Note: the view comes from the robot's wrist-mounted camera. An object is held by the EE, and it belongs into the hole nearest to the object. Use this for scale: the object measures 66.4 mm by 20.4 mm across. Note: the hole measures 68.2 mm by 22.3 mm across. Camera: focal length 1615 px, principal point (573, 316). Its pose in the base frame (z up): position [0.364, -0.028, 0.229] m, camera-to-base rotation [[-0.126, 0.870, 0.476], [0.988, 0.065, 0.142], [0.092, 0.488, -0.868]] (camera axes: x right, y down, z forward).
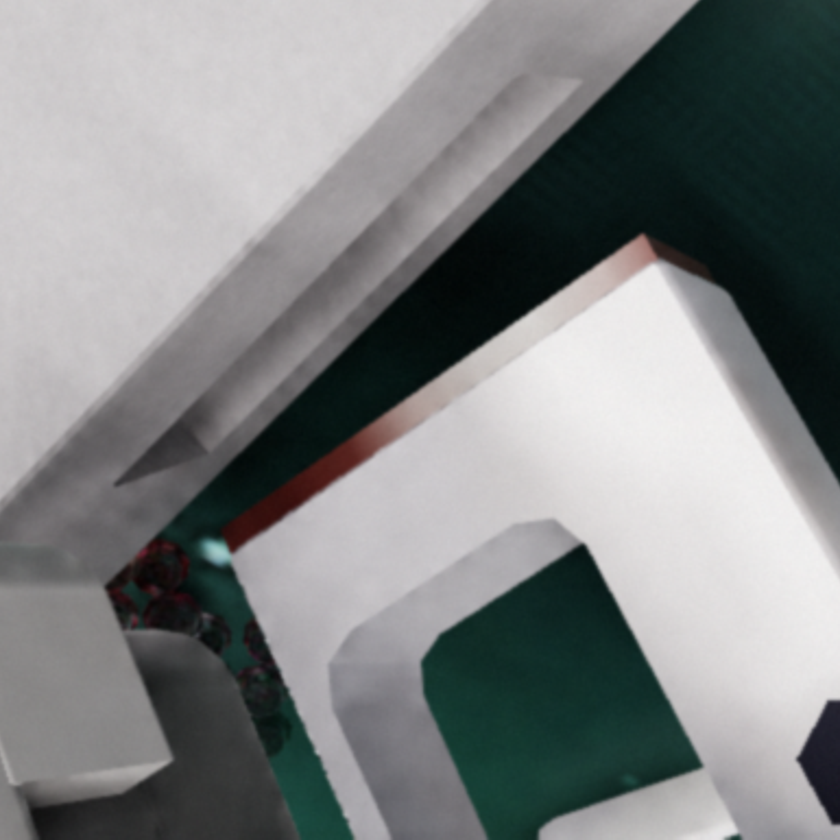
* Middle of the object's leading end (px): (461, 397)
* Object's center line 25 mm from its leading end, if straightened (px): (594, 554)
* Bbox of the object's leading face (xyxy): [220, 233, 705, 534]
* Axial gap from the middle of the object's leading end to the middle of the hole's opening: 16.5 mm
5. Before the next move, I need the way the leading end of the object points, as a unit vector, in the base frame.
[-0.49, -0.44, -0.75]
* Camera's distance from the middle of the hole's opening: 18.6 cm
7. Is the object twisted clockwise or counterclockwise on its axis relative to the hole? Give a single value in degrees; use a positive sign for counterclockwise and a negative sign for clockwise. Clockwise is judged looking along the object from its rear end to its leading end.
-3
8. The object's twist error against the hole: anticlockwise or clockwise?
The twist error is clockwise.
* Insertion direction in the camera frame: [-0.65, -0.75, 0.13]
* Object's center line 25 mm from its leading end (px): (550, 577)
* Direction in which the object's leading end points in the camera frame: [-0.44, -0.82, 0.36]
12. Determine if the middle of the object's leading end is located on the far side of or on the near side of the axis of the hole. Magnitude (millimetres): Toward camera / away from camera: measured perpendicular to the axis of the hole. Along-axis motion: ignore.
Far side, 15.3 mm
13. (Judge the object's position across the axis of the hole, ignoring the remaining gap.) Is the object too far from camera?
Yes
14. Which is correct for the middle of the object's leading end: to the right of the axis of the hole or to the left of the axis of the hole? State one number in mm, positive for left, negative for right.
-1.8
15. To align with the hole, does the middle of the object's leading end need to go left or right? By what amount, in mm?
Left, 1.8 mm
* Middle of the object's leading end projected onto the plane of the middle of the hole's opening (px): (376, 296)
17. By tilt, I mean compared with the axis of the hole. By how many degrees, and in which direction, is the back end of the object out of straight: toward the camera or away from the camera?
13°, toward the camera
